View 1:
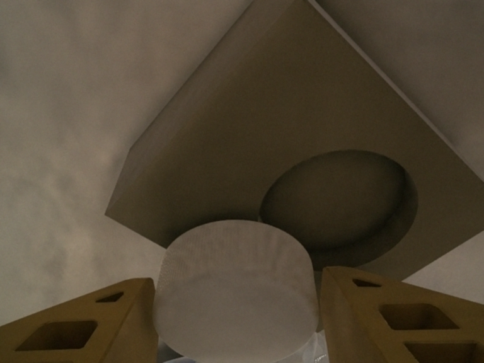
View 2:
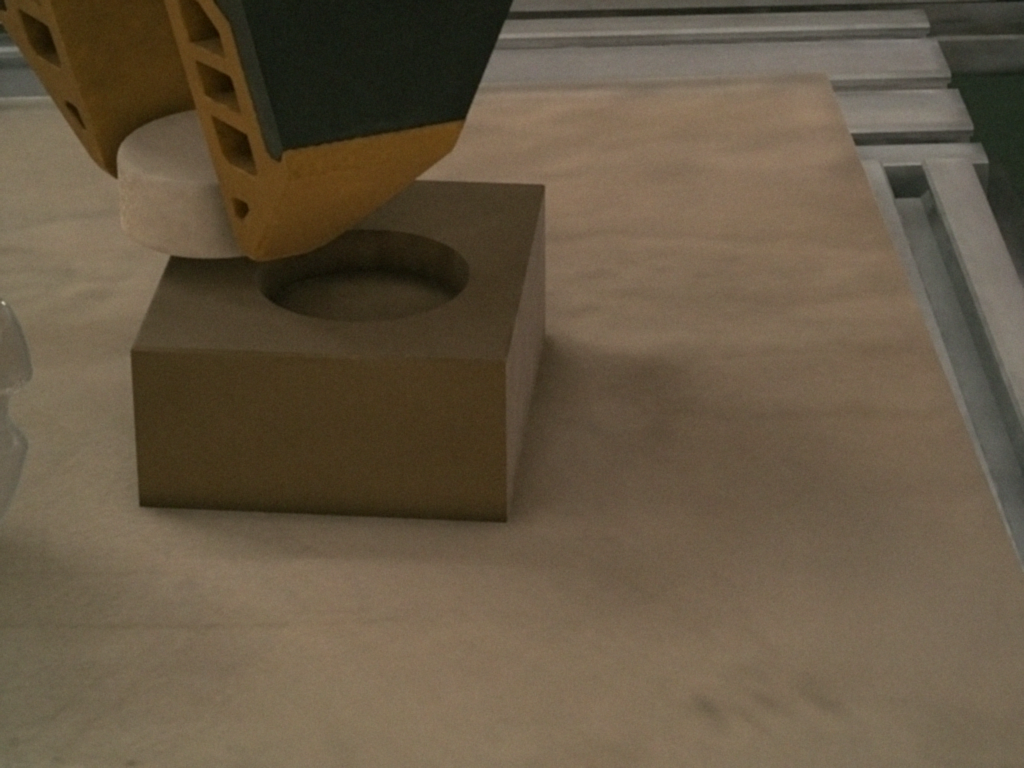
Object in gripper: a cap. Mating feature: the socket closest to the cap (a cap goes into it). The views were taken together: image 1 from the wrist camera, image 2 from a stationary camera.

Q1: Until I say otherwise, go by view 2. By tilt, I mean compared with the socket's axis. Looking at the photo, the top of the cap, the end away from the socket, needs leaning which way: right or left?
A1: right
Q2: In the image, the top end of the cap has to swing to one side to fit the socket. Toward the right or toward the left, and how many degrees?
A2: Toward the right, 1.8°
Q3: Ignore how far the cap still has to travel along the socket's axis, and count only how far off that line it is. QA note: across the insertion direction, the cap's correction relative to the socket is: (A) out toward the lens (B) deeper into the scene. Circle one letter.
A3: A
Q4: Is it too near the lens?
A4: No
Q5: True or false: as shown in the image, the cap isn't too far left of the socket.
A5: False
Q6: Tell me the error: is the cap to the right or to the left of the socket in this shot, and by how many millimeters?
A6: To the left, 23 millimeters
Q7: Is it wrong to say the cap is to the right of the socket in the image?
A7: Yes
